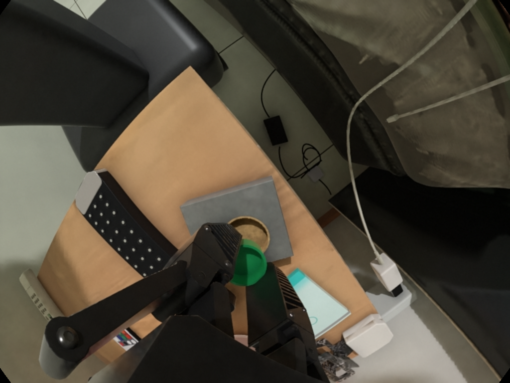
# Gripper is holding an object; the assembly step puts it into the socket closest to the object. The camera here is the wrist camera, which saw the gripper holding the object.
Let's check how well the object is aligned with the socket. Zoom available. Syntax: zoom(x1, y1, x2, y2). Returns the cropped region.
zoom(190, 190, 300, 300)
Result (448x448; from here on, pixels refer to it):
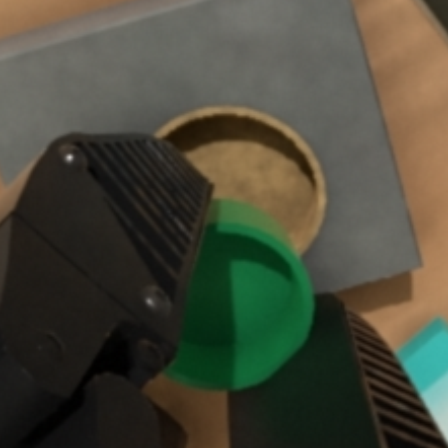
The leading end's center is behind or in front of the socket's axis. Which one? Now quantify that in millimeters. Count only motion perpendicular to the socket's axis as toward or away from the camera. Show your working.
Leading end at (215, 276), socket at (227, 198)
Gap along the axis ≈ 7.5 mm
Pushed straight in, it lands at (218, 256)
Its miss has a component of 59.1 px away from the viewer
Scale that way ≈ 4.83 px/mm
Offset = 59.1 / 4.83 = 12.2 mm
Final answer: behind, 12.2 mm
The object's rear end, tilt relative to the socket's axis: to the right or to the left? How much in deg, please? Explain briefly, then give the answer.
Leading end at (215, 276)
10 mm back along its center line: (218, 298)
If it were straight, that would be at (210, 305)
The difference has a component of 6.8 px to the right
At about 6.0 px/mm, that's 6.8 / 6.0 = 1.1 mm
Its rear end leans asin(1.1 / 10) = 6° that way, so its leading end points to the left
Final answer: right, 6°
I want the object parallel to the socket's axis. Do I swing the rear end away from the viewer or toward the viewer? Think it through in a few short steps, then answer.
Leading end at (215, 276)
10 mm back along its center line: (218, 298)
If it were straight, that would be at (210, 305)
The difference has a component of 8.2 px toward the viewer
At about 4.99 px/mm, that's 8.2 / 4.99 = 1.6 mm
Its rear end leans asin(1.6 / 10) = 9° that way, so its leading end points away from the viewer
Final answer: away
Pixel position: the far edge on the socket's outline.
(215, 275)
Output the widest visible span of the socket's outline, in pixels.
180 px
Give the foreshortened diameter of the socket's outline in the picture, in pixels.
161 px
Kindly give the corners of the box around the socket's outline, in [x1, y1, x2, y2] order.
[138, 114, 317, 275]
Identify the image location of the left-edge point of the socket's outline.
(138, 183)
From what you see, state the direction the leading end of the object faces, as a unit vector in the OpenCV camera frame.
[-0.11, -0.07, 0.99]
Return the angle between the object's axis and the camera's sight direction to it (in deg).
22°
